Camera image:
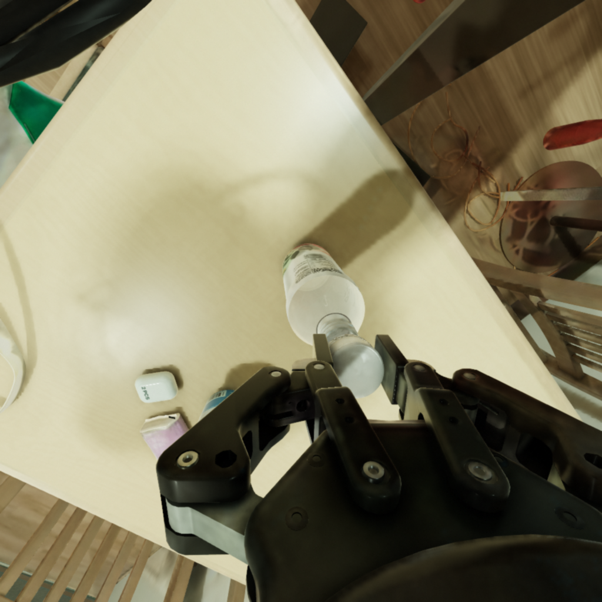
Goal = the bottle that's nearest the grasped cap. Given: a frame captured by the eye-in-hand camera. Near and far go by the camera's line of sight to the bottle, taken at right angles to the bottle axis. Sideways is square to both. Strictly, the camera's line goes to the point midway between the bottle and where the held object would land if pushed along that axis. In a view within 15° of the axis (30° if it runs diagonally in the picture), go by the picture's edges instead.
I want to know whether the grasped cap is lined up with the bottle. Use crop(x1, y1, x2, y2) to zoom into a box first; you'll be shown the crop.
crop(300, 310, 410, 420)
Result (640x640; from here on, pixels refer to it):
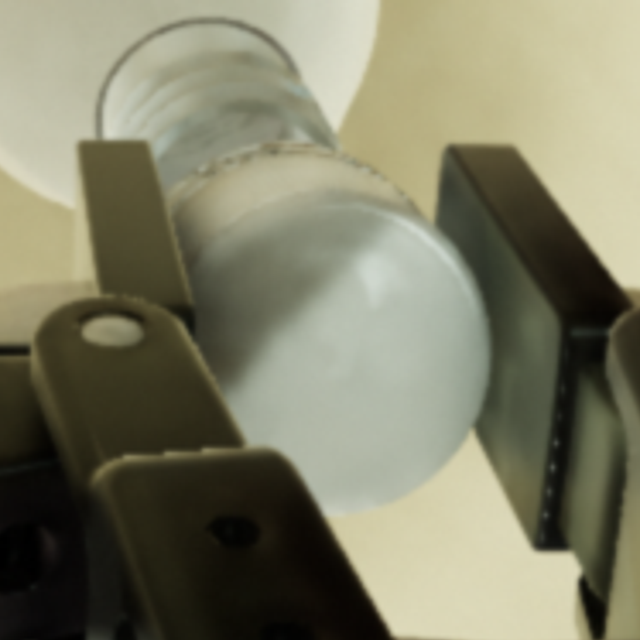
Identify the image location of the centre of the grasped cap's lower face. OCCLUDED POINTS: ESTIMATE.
x=282, y=298
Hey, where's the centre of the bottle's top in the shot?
x=237, y=198
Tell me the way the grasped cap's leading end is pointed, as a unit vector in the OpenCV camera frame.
[-0.02, -0.01, 1.00]
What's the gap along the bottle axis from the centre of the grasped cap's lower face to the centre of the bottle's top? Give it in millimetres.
21 mm
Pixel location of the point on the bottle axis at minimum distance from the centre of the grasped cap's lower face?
x=281, y=299
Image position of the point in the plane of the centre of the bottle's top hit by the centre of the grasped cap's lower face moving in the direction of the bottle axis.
x=238, y=197
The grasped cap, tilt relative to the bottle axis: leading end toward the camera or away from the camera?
Away
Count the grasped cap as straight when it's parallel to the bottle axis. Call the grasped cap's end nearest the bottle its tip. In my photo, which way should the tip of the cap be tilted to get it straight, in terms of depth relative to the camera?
Toward the camera
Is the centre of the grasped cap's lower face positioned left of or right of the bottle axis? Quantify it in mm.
0 mm
